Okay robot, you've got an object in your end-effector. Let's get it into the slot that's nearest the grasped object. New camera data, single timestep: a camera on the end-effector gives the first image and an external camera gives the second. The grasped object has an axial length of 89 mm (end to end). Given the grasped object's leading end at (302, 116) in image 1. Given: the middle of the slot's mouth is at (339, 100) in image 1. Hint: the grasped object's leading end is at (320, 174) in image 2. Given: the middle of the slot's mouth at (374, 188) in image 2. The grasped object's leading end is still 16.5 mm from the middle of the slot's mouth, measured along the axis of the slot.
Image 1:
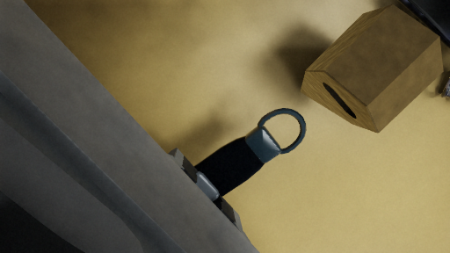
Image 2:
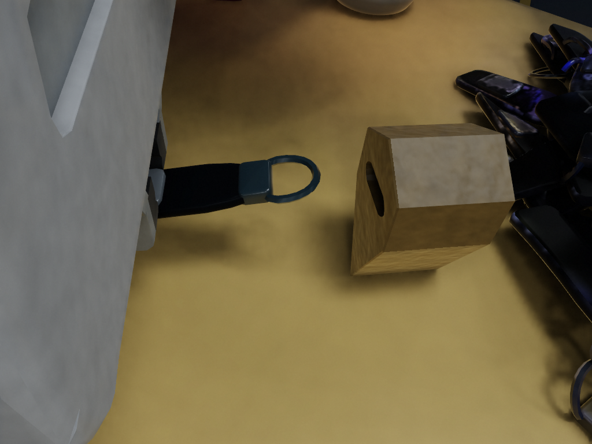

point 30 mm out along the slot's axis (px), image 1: (290, 148)
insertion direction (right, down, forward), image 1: [0.71, -0.70, -0.06]
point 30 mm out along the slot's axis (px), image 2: (282, 193)
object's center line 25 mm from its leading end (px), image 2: (244, 183)
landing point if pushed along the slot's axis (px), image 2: (369, 171)
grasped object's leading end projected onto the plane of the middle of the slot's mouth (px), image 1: (330, 89)
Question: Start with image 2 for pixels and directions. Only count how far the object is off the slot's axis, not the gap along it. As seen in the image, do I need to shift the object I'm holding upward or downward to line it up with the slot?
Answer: downward
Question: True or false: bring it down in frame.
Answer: True
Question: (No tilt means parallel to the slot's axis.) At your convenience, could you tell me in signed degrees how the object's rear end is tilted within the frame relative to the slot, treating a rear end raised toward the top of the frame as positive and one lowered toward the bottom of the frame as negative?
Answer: -4°
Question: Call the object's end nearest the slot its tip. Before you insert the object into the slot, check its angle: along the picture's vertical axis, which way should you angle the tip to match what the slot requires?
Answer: Down
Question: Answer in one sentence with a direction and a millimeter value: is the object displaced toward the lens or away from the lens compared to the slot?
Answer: It is displaced 4 mm away from the lens.
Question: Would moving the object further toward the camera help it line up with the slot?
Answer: Yes
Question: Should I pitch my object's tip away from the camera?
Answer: Yes.
